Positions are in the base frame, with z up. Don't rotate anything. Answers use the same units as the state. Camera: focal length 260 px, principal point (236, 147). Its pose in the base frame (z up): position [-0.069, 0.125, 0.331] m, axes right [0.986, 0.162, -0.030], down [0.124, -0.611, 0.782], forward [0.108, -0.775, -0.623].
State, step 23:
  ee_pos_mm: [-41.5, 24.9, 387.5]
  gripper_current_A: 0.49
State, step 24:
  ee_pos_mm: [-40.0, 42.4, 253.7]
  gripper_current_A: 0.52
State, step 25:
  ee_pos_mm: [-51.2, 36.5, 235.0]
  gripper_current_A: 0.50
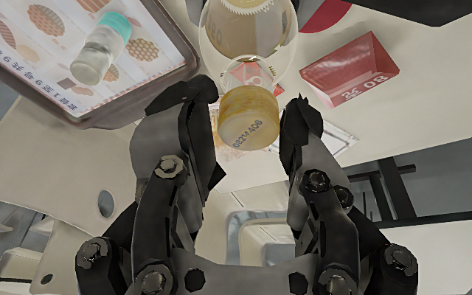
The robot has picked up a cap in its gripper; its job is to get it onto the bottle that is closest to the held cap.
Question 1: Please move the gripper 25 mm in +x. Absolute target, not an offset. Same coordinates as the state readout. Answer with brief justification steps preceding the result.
Now at [-51.2, 36.5, 235.0]
Move by [25.0, 0.0, 0.0]
x: -51.2 + 25.0 = -26.2
y: 36.5 + 0.0 = 36.5
z: 235.0 + 0.0 = 235.0
Answer: [-26.2, 36.5, 235.0]
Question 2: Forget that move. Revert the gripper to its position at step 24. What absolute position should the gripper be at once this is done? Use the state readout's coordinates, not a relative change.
[-40.0, 42.4, 253.7]
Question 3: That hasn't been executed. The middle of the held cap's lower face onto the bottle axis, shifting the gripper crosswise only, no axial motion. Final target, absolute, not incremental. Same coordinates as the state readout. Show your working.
Now at [-51.2, 36.5, 235.0]
Move by [-0.4, 3.3, 0.0]
x: -51.2 - 0.4 = -51.6
y: 36.5 + 3.3 = 39.8
z: 235.0 + 0.0 = 235.0
Answer: [-51.6, 39.8, 235.0]
